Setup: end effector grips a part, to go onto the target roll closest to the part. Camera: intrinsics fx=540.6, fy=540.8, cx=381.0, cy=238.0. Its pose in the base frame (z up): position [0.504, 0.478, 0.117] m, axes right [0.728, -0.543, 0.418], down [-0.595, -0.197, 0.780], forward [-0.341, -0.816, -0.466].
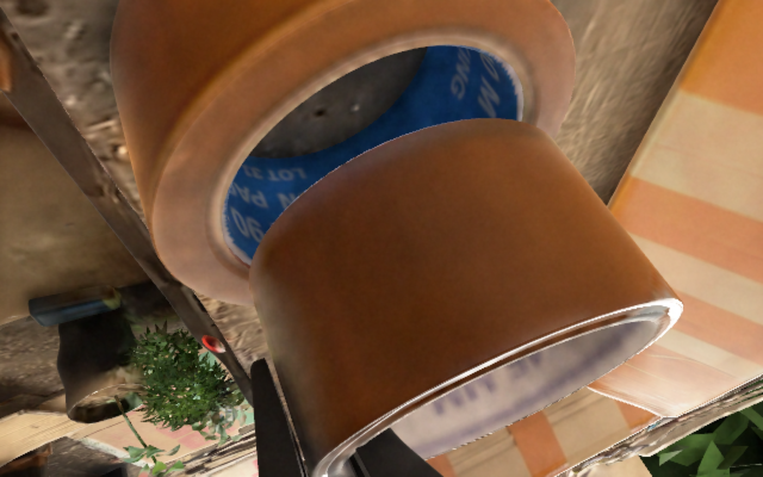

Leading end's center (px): (411, 241)
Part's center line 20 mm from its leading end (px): (442, 305)
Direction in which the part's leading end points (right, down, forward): [-0.36, -0.80, 0.48]
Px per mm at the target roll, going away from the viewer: 2.2
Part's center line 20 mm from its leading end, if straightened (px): (446, 303)
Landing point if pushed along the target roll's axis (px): (399, 220)
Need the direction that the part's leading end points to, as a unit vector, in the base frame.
[0.05, -0.04, -1.00]
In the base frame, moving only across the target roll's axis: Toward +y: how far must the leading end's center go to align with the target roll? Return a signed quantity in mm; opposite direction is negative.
+18.2
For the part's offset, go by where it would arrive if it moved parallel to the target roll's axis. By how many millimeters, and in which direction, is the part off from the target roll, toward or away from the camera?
19.6 mm away from the camera
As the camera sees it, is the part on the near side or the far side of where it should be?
the far side
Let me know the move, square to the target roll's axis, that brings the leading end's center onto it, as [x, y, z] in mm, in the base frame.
[7.2, 18.2, 0.0]
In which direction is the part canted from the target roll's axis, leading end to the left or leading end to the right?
Right
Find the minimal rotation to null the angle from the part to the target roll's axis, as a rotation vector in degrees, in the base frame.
[2, 3, 0]
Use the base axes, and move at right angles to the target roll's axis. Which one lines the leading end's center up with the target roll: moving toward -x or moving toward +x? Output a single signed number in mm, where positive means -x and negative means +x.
-7.2
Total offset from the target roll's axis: 19.6 mm
